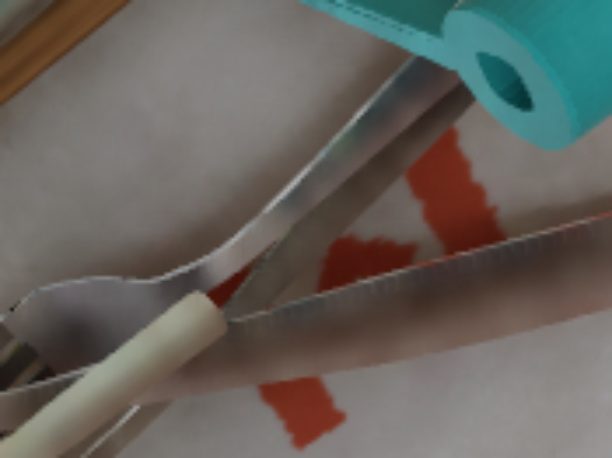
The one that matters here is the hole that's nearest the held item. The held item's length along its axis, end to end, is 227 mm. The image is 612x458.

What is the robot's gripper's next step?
Shift the held item 4.8 mm toward the camera. Then guide it straight in.
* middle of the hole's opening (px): [504, 81]
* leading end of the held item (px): [215, 307]
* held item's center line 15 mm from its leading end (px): [104, 392]
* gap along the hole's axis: 33.1 mm
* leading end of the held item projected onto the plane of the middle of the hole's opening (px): [490, 92]
